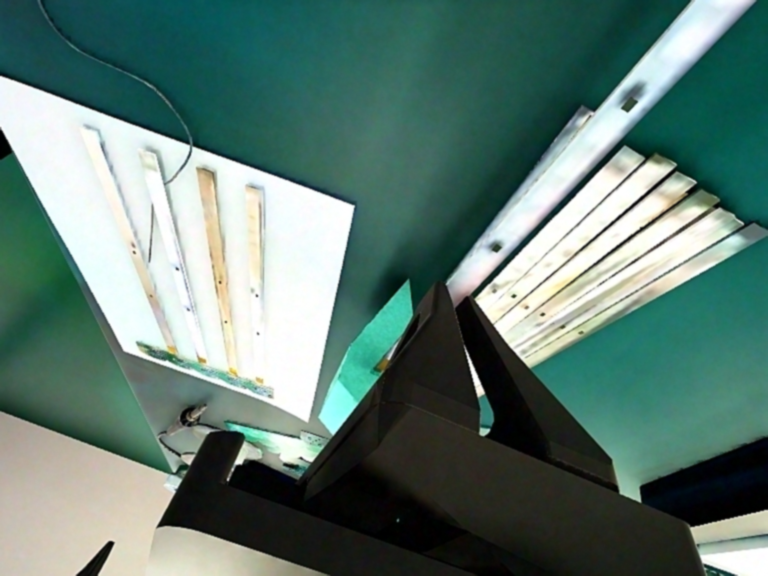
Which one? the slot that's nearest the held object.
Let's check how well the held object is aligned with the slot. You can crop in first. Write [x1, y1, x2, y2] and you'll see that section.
[330, 310, 430, 410]
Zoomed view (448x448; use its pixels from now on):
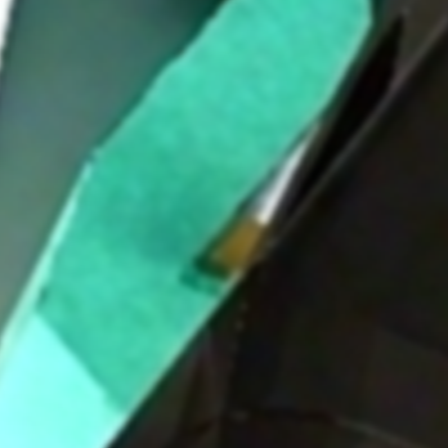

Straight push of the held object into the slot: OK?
Not yet. Tilt the held object's rear end 6 degrees left, pivoting on its leading end. Then slide it straight in.
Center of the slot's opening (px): (224, 290)
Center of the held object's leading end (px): (230, 279)
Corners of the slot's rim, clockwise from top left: (184, 262), (271, 297), (265, 317), (177, 283)
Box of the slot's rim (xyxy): [177, 262, 271, 317]
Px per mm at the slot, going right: 9.1
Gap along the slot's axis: 2.2 mm
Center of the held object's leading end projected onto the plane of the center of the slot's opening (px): (224, 287)
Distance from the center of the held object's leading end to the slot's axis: 0.3 mm
